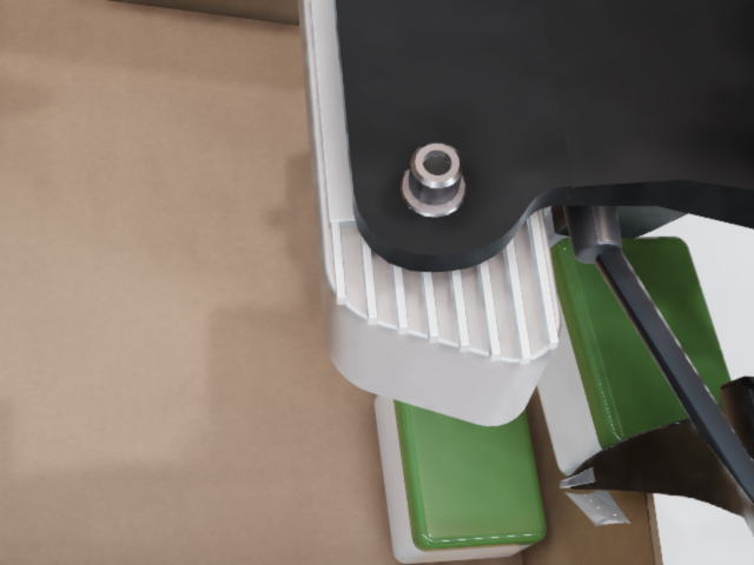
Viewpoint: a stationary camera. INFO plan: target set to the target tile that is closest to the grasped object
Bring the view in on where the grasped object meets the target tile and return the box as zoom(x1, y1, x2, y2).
zoom(330, 155, 740, 565)
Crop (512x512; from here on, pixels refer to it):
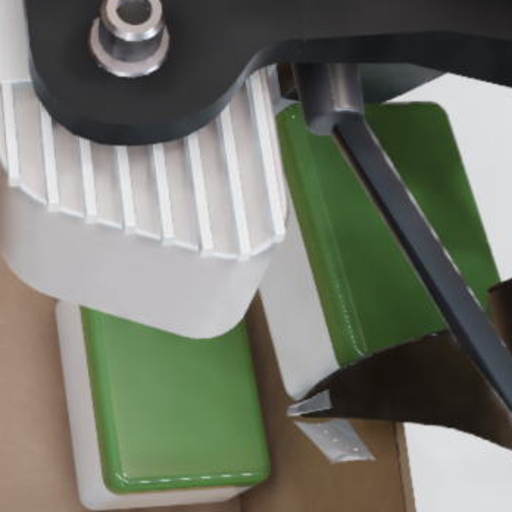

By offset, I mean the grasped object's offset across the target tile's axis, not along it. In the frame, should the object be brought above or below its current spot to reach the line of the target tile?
Below

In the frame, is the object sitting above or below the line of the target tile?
Above

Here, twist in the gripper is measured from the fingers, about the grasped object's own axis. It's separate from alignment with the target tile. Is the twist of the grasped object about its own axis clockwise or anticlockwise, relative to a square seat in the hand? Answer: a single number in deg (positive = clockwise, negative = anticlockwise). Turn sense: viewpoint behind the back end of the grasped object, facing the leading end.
-7

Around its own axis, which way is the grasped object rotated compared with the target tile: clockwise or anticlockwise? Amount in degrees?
6° anticlockwise

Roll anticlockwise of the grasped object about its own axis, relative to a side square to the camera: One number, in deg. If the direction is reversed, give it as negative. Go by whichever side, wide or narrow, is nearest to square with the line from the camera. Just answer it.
-21

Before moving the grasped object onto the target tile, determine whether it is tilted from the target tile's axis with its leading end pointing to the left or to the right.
Left

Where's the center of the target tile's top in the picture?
(179, 370)

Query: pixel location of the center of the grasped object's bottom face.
(330, 270)

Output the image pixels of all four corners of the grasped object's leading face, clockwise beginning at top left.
(218, 155), (371, 150), (442, 386), (283, 406)

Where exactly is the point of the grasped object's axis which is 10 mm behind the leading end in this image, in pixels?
(364, 250)

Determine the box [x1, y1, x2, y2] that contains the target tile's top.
[85, 262, 275, 488]

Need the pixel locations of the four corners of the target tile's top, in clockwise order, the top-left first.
(85, 264), (237, 262), (275, 478), (115, 488)

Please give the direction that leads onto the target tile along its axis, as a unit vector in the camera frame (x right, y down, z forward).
[-0.30, 0.40, 0.87]

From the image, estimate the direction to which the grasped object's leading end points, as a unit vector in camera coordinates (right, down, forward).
[-0.40, 0.40, 0.83]

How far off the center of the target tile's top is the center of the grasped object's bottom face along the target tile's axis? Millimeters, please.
45.2 mm

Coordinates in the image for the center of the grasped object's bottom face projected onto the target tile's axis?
(279, 293)

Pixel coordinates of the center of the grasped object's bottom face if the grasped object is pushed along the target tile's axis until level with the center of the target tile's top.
(224, 349)

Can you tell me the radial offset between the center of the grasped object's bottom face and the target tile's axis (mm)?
10.9

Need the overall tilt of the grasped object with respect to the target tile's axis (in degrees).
7
